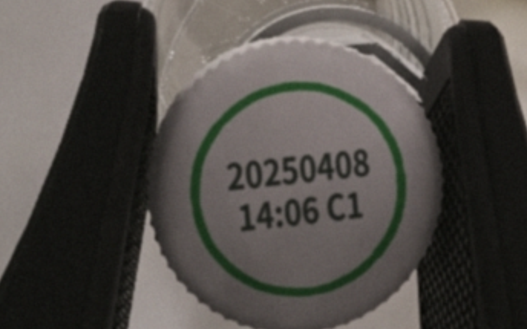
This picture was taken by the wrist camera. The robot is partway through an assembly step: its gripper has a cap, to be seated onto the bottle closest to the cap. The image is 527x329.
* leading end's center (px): (289, 171)
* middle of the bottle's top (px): (345, 146)
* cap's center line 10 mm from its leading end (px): (296, 183)
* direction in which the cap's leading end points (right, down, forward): [-0.17, -0.01, 0.99]
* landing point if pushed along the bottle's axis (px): (288, 166)
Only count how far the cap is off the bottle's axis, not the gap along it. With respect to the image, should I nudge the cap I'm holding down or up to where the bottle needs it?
up
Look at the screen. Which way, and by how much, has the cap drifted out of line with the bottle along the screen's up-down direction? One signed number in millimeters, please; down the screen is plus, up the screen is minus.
+2.1 mm
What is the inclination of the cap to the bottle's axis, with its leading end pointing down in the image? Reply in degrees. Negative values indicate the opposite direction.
5
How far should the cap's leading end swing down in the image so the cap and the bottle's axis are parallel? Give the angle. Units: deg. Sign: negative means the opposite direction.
-5
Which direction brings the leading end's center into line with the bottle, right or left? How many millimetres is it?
right, 6.7 mm
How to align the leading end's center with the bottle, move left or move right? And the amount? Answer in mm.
right, 6.7 mm
